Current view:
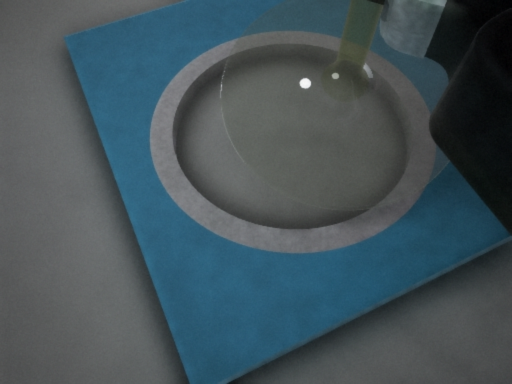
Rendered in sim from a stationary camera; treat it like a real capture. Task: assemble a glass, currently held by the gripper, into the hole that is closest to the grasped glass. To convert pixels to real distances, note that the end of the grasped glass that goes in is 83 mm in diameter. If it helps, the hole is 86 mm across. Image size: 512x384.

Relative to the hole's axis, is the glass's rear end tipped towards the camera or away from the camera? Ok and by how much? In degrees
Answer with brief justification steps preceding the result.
Bottom at [341, 94]
30 mm back along its center line: [356, 39]
If it were straight, that would be at [357, 18]
The difference has a component of 17.6 px towards the camera
At about 2.31 px/mm, that's 17.6 / 2.31 = 7.6 mm
Its rear end leans asin(7.6 / 30) = 15° that way, so its bottom points away from the camera
Final answer: towards, 15 degrees
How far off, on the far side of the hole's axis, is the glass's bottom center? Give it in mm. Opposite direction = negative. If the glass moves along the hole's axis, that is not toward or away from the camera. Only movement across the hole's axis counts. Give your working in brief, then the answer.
Bottom at [341, 94], hole at [291, 123]
Gap along the axis ≈ 11.9 mm
Pushed straight in, it lands at [336, 117]
Its miss has a component of 11.4 px away from the camera
Scale that way ≈ 2.09 px/mm
Offset = 11.4 / 2.09 = 5.5 mm
Final answer: 5.5
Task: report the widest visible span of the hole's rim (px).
240 px
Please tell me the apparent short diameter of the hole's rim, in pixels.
185 px
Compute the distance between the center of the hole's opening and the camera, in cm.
16.2 cm
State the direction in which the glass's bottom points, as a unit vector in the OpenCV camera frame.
[0.04, 0.30, 0.95]
